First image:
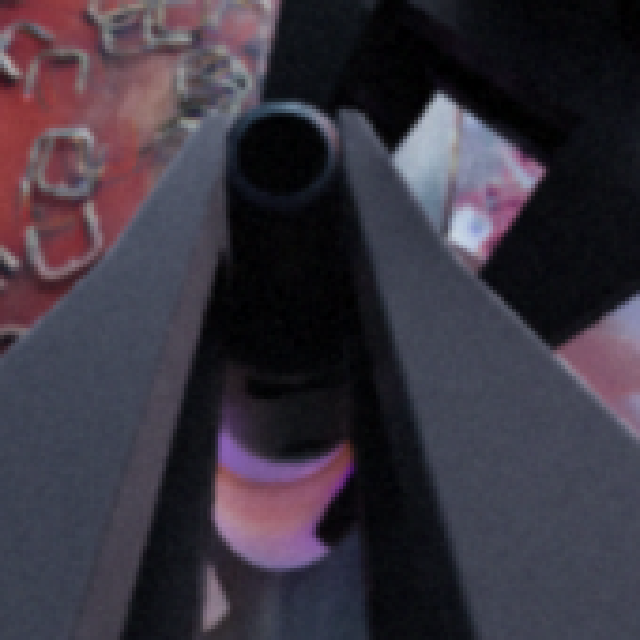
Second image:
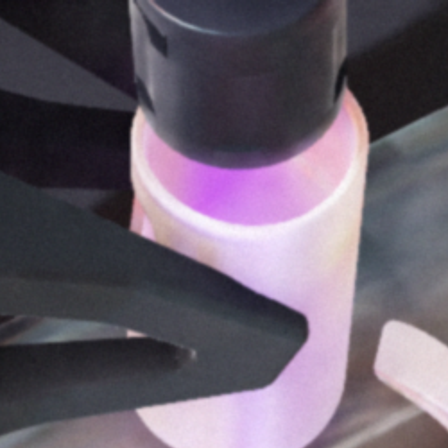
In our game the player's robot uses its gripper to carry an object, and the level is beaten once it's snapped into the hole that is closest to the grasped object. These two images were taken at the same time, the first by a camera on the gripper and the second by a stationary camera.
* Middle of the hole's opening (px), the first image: [273, 370]
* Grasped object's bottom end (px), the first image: [288, 356]
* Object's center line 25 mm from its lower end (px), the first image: [285, 273]
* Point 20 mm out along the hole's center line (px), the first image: [268, 322]
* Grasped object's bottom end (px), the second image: [241, 85]
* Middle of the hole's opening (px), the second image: [250, 136]
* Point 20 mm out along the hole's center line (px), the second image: [255, 44]
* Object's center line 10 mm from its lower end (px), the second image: [239, 41]
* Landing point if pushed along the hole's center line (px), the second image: [239, 123]
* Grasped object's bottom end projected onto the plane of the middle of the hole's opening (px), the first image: [289, 375]

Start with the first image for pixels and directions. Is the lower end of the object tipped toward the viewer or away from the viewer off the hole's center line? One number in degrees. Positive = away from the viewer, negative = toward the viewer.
-4

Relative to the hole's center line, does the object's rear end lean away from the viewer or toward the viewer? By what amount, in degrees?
4° away

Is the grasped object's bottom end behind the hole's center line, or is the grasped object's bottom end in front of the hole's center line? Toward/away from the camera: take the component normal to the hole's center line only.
In front

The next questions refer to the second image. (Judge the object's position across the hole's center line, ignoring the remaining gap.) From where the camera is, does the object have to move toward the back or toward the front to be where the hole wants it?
front
